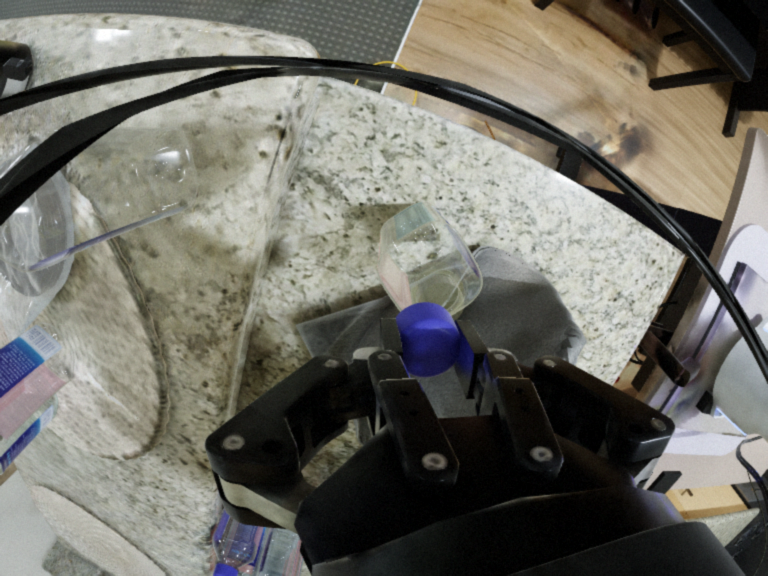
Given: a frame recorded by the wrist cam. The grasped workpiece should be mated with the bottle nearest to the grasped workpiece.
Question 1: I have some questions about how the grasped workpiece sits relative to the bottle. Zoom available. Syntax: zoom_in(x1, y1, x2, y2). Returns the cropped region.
zoom_in(330, 230, 500, 400)
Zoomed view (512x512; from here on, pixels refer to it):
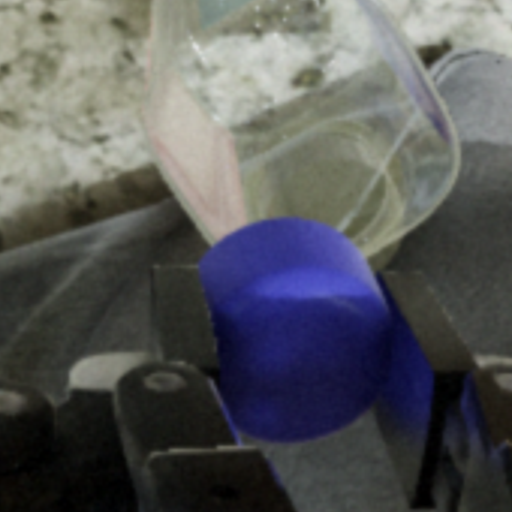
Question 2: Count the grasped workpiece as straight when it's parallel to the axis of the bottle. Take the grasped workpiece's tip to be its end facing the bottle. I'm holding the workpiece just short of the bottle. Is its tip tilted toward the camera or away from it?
Toward the camera.
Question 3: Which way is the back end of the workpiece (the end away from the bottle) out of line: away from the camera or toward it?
Away from the camera
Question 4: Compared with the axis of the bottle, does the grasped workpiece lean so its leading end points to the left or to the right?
Left
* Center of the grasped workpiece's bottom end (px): (279, 305)
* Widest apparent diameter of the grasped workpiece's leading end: 194 px
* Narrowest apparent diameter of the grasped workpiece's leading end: 166 px
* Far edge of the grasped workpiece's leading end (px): (300, 382)
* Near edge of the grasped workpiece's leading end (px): (256, 220)
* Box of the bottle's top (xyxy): [264, 158, 405, 289]
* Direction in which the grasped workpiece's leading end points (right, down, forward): [-0.06, -0.37, 0.93]
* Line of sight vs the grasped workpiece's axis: 30°
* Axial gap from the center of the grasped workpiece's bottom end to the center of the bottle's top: 22.7 mm
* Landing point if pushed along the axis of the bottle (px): (268, 247)
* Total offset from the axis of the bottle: 12.5 mm
